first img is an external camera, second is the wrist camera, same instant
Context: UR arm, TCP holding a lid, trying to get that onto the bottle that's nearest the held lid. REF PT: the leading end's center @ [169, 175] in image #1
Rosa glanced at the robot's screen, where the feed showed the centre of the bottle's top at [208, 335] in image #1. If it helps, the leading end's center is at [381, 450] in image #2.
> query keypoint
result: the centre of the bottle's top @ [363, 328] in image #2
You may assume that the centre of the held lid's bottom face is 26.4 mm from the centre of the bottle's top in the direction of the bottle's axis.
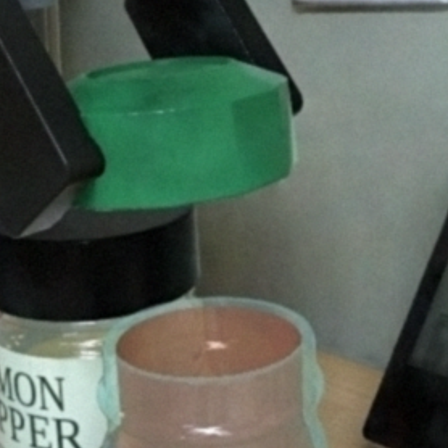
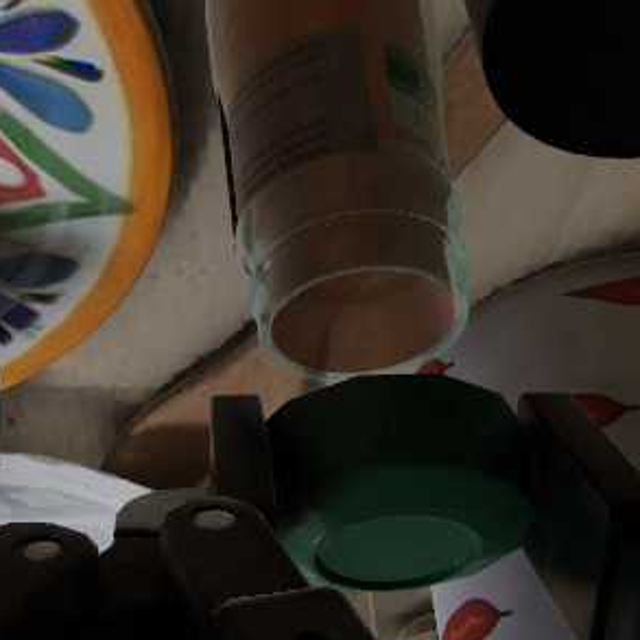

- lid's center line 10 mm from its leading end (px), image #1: [163, 114]
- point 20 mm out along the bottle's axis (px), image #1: [202, 218]
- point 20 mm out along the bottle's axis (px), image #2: [378, 432]
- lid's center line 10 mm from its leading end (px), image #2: [389, 509]
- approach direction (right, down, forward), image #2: [-0.03, -0.86, 0.51]
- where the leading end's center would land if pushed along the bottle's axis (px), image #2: [361, 308]
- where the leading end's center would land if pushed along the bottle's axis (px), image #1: [178, 328]
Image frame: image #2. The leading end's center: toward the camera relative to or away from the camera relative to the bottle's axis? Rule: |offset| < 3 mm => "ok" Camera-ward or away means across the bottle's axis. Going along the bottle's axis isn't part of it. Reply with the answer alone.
toward
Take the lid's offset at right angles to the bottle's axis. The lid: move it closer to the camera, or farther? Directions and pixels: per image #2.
Farther
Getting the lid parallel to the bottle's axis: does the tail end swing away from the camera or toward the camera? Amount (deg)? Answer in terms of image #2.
3° away
